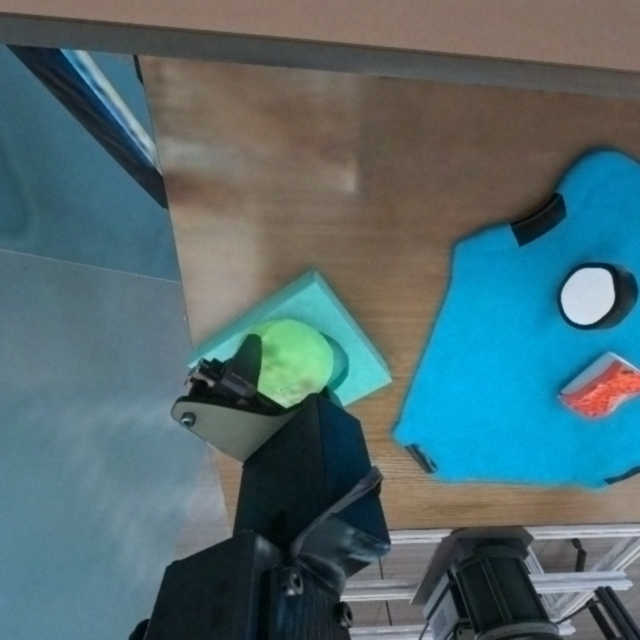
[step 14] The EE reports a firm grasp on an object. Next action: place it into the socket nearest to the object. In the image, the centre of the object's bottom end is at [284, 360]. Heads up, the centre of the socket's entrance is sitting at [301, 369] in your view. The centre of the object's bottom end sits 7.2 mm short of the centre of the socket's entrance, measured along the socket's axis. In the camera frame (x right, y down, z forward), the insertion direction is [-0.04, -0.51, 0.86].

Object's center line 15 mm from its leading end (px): [282, 375]
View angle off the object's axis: 38.0°
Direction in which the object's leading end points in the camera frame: [-0.02, -0.51, 0.86]
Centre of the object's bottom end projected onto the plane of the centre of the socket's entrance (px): [284, 353]
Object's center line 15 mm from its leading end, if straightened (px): [282, 375]

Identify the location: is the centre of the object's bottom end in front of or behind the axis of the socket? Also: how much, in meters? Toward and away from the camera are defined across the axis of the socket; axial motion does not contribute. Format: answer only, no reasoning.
0.0135 m in front

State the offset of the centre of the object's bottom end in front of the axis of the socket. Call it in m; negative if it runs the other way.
+0.0135
